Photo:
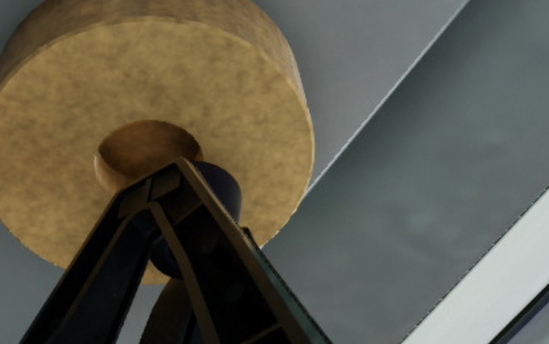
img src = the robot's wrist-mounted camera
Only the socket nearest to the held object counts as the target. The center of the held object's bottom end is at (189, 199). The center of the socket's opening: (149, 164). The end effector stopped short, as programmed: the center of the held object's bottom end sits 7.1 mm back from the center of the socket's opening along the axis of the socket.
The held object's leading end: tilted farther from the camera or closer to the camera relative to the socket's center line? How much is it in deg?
0.9 deg closer
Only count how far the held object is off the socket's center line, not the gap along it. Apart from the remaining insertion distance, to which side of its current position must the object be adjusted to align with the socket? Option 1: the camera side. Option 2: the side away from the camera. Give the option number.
1
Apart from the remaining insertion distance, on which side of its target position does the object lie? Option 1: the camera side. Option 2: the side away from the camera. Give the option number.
2
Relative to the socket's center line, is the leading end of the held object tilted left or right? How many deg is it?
1.0 deg right
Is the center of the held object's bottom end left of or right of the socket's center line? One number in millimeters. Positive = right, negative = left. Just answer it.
7.0
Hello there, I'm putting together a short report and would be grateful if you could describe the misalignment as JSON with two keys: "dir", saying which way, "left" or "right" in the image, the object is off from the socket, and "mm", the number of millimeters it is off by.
{"dir": "right", "mm": 7.0}
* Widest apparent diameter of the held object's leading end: 105 px
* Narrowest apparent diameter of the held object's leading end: 80 px
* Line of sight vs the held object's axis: 41.4 deg
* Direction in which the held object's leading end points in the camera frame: [-0.08, -0.52, 0.85]
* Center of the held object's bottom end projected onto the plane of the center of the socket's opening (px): (188, 174)
